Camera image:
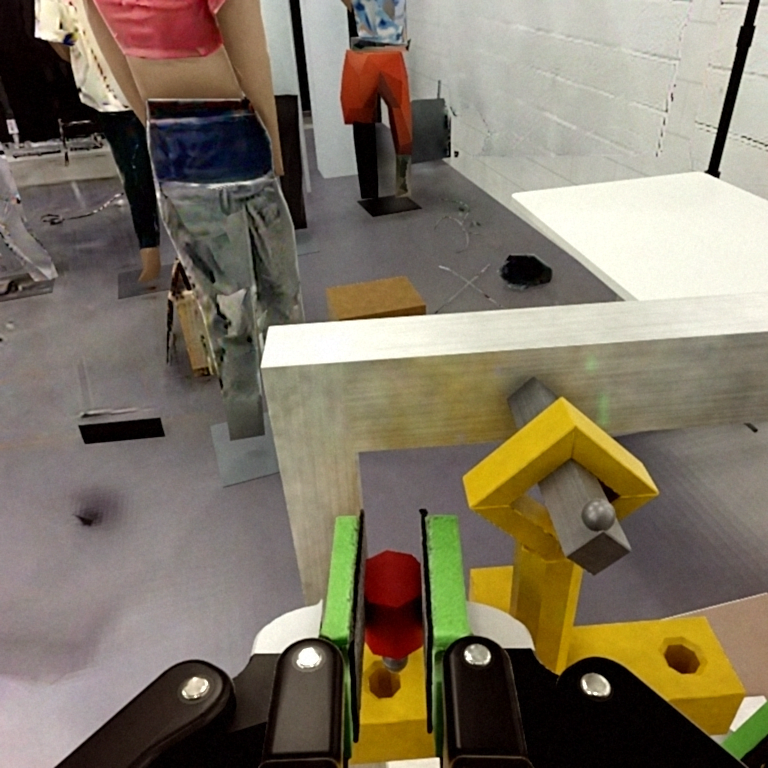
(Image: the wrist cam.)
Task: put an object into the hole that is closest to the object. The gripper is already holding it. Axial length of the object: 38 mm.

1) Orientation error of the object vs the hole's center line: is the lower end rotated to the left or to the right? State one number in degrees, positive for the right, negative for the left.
-1
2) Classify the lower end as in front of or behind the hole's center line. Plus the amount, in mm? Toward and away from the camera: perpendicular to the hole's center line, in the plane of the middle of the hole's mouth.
2.3 mm in front
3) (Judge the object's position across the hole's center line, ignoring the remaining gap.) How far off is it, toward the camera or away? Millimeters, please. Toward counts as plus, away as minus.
+2.3 mm
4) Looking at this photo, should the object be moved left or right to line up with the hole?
It should be moved left.
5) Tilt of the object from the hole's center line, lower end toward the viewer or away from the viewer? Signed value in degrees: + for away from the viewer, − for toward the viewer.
1
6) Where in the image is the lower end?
(395, 667)
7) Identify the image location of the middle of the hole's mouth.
(384, 679)
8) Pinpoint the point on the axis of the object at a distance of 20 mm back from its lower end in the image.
(393, 623)
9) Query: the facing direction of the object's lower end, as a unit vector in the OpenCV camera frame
[0.04, 0.82, 0.58]
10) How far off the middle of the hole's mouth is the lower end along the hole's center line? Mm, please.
8.9 mm
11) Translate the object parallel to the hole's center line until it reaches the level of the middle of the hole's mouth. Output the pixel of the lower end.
(396, 686)
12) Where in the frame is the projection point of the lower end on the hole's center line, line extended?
(382, 661)
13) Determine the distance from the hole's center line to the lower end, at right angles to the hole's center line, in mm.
4.1
